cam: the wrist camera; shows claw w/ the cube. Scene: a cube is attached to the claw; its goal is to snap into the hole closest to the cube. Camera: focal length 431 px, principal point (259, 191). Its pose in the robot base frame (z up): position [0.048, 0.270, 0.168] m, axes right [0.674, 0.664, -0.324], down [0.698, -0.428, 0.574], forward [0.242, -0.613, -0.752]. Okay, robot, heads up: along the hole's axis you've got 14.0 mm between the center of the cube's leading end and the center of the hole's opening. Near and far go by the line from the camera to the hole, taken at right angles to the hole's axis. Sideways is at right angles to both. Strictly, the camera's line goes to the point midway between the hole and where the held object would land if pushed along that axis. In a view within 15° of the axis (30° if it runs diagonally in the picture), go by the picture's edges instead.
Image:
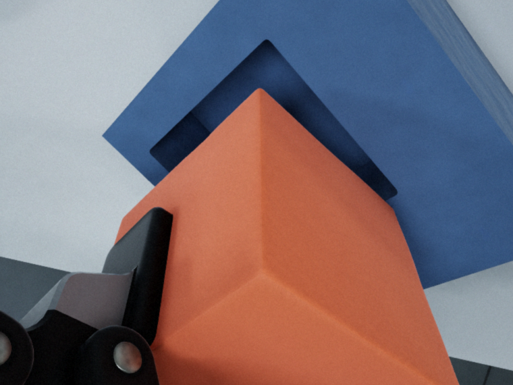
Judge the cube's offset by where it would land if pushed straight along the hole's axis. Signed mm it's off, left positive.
-5 mm
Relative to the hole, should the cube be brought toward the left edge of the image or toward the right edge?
It should be brought toward the left edge.
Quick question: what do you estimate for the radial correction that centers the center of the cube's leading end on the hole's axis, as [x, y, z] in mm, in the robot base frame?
[-6.5, 2.4, 0.0]
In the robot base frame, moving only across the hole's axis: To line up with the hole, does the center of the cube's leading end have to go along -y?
No
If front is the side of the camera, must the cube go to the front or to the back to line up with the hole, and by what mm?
To the front, 5 mm.
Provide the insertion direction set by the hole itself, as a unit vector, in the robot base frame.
[0.00, 0.00, -1.00]
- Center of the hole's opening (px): (263, 170)
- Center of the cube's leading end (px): (257, 213)
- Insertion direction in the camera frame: [0.32, -0.57, 0.75]
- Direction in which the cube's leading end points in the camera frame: [-0.02, -0.62, 0.79]
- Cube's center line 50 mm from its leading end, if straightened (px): (186, 347)
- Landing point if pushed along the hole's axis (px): (271, 187)
